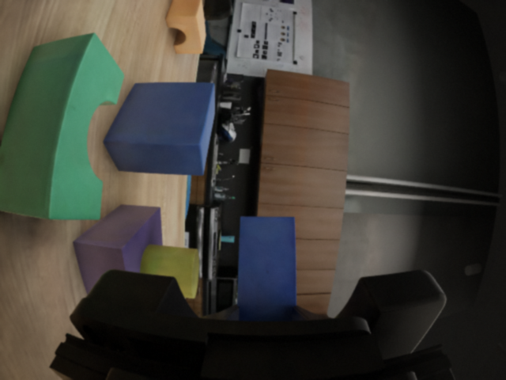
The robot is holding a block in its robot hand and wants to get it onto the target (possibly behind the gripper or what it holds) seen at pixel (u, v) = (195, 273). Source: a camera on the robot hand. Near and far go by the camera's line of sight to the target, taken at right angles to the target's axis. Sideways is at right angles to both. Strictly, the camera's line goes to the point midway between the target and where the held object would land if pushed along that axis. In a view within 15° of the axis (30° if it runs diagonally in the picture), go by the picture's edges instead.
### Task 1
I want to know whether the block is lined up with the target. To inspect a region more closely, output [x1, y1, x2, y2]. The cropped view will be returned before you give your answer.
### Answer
[140, 170, 330, 360]
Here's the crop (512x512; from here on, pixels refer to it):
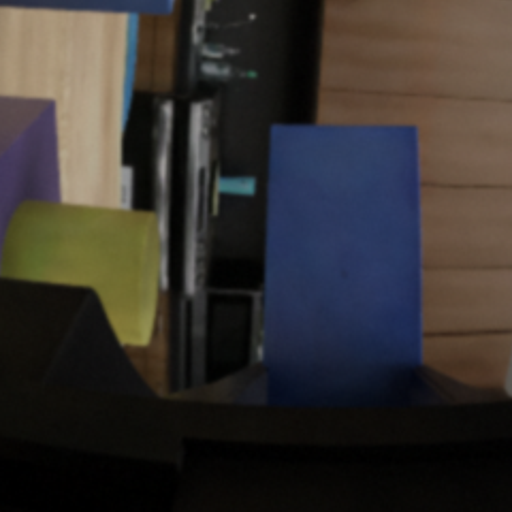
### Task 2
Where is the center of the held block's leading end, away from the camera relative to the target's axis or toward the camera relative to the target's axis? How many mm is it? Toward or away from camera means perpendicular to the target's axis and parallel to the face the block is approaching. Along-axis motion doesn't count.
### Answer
Unclear from this view: somewhere between 1 mm toward and 18 mm away. I'd look again from closer, or from another side.
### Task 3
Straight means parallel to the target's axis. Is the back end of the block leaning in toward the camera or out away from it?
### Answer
toward
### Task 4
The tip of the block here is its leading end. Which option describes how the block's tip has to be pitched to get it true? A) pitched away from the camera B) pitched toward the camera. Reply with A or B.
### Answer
B
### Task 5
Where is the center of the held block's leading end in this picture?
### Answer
(277, 286)
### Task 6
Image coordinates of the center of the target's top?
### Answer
(151, 278)
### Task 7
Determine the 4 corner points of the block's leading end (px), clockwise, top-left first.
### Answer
(268, 121), (290, 185), (285, 399), (258, 440)
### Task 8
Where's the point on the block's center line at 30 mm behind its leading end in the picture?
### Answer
(383, 287)
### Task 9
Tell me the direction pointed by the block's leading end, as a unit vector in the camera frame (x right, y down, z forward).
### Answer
[-1.00, 0.00, 0.05]
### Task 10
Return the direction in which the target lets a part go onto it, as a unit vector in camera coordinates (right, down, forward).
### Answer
[-1.00, -0.06, -0.07]
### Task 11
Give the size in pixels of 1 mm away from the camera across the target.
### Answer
0.5
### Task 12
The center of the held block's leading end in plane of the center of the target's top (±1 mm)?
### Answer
No
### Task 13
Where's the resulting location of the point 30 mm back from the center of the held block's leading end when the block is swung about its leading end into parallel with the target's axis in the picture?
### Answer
(381, 288)
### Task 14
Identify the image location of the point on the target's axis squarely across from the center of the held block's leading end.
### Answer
(278, 286)
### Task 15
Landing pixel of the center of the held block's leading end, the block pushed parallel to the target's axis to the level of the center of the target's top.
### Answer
(153, 278)
